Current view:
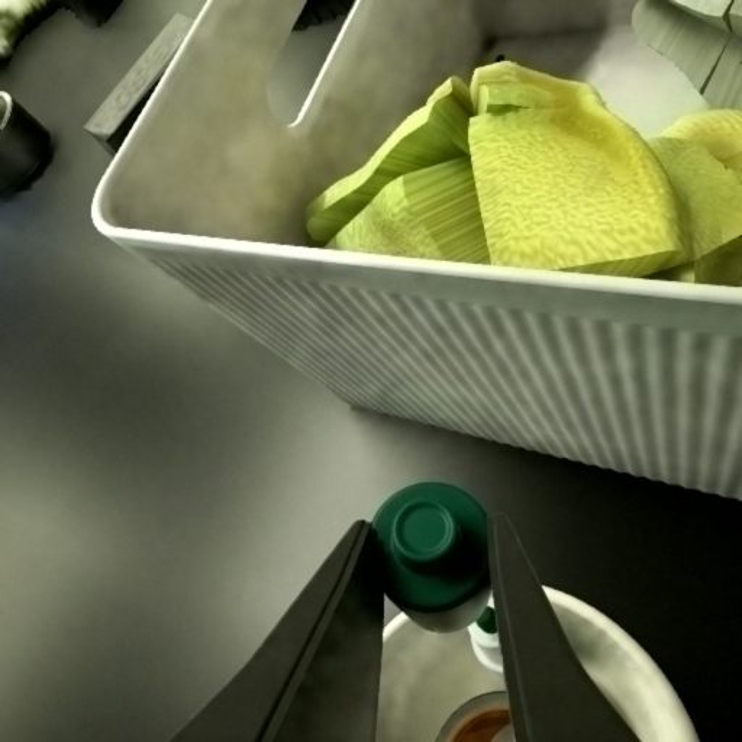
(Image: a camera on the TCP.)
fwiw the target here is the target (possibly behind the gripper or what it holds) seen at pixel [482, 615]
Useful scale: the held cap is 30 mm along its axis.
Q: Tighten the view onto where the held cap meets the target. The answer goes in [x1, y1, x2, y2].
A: [330, 490, 530, 690]
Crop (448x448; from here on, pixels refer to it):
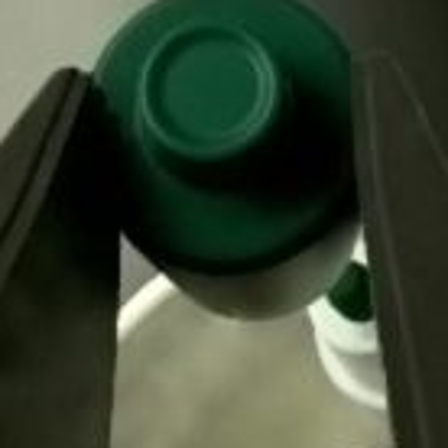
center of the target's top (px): (341,281)
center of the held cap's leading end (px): (253,210)
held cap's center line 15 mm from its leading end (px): (231,151)
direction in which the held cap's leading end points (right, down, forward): [0.20, 0.55, 0.81]
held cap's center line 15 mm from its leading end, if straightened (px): (193,174)
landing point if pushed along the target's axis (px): (346,264)

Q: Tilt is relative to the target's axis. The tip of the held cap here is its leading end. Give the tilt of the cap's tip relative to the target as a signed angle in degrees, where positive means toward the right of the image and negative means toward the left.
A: -11°

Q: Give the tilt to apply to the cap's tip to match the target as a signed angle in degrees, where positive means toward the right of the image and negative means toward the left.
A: +11°

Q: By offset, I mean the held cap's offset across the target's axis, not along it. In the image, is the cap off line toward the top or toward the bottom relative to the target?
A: Toward the top

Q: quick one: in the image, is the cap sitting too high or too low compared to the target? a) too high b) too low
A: a

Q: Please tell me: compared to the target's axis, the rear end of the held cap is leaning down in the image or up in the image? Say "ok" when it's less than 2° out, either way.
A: up

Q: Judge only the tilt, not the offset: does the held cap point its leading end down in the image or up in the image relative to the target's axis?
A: down
